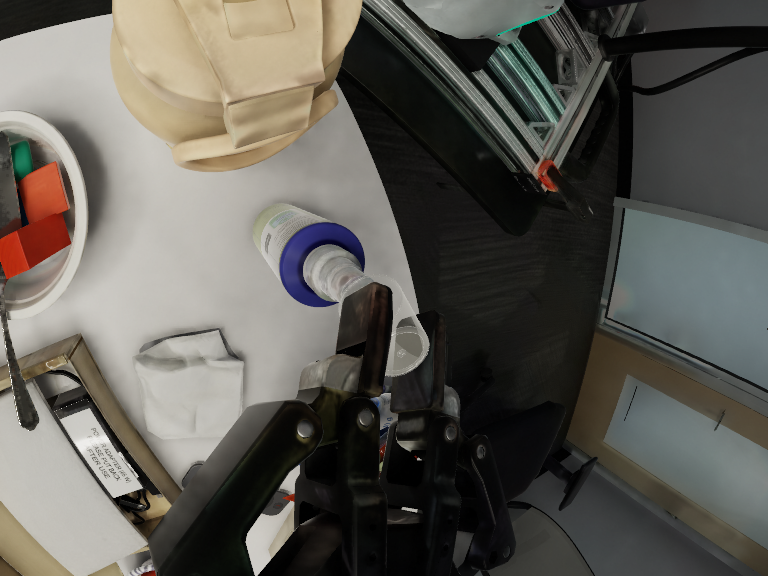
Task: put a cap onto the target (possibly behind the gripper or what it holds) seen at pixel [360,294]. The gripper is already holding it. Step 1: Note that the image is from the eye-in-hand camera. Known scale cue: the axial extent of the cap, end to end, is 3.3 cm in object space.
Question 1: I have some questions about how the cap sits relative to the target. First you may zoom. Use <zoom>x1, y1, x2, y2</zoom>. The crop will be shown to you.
<zoom>280, 210, 440, 370</zoom>
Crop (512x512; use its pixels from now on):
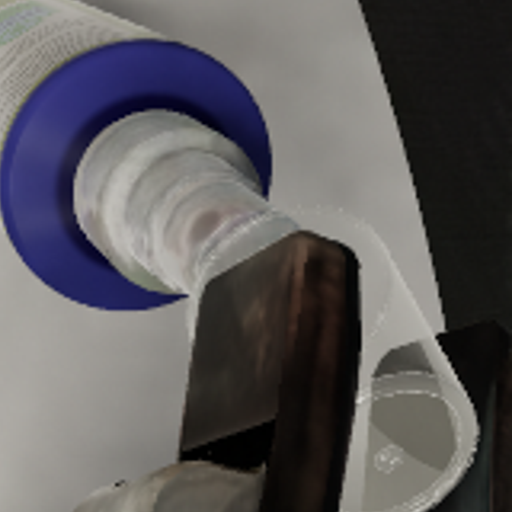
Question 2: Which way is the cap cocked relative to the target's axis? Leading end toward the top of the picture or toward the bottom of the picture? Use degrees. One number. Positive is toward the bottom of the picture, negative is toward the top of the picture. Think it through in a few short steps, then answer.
Leading end at [291, 300]
30 mm back along its center line: [380, 443]
If it were straight, that would be at [411, 393]
The difference has a component of 45.5 px toward the bottom of the picture
At about 8.35 px/mm, that's 45.5 / 8.35 = 5.4 mm
Its back end leans asin(5.4 / 30) = 10° that way, so its leading end points toward the top of the picture
Answer: -10
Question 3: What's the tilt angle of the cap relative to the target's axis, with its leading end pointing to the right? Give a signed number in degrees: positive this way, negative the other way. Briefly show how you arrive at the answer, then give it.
Leading end at [291, 300]
30 mm back along its center line: [380, 443]
If it were straight, that would be at [411, 393]
The difference has a component of 27.5 px to the left
At about 8.44 px/mm, that's 27.5 / 8.44 = 3.3 mm
Its back end leans asin(3.3 / 30) = 6° that way, so its leading end points to the right
Answer: 6
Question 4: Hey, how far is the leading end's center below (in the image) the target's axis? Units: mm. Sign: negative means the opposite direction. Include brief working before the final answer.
Leading end at [291, 300], target at [256, 271]
Gap along the axis ≈ 15.3 mm
Pushed straight on, it lands at [245, 263]
Its miss has a component of 9.3 px toward the top of the picture
Scale that way ≈ 6.82 px/mm
Offset = 9.3 / 6.82 = 1.4 mm
Answer: -1.4
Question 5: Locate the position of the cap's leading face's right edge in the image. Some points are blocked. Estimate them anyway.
[391, 288]
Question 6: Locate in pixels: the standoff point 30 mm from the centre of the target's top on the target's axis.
[357, 350]
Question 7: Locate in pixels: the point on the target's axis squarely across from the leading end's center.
[303, 308]
